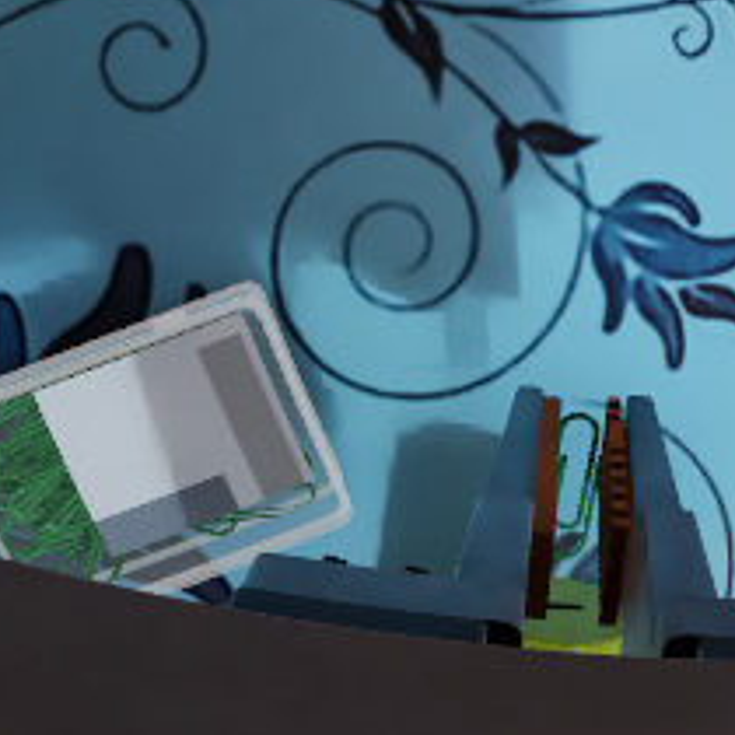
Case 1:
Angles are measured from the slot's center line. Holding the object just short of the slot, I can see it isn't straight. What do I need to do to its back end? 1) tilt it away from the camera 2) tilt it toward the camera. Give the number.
1
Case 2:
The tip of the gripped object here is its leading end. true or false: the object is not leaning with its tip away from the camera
false
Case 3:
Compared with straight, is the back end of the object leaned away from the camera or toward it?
Toward the camera
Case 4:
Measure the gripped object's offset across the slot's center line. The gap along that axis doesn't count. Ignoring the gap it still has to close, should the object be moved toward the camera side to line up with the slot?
No
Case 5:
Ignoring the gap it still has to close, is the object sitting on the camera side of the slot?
Yes
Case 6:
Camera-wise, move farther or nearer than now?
Farther
